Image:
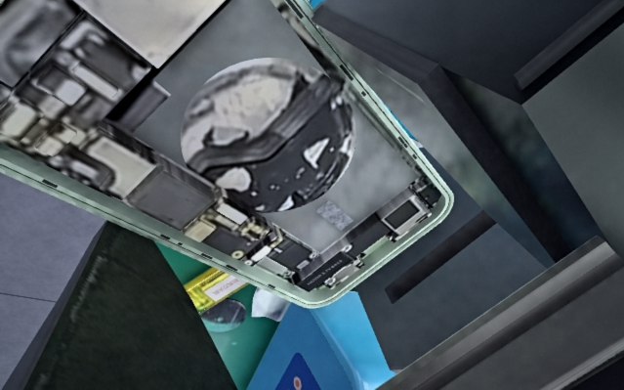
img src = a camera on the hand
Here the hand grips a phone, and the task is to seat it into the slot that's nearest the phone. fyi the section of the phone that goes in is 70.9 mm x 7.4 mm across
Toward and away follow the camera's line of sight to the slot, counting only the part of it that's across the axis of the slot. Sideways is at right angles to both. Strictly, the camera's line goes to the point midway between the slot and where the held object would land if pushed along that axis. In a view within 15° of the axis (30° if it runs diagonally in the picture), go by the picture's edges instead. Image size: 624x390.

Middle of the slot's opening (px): (452, 245)
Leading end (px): (382, 256)
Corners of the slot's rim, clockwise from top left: (384, 288), (516, 183), (531, 196), (392, 304)
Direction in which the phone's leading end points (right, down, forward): [0.57, 0.45, 0.69]
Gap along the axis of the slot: 29.4 mm
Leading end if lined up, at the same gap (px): (415, 212)
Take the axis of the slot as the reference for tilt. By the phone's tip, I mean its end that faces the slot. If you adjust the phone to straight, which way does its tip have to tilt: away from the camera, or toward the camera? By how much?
Toward the camera, 11 degrees
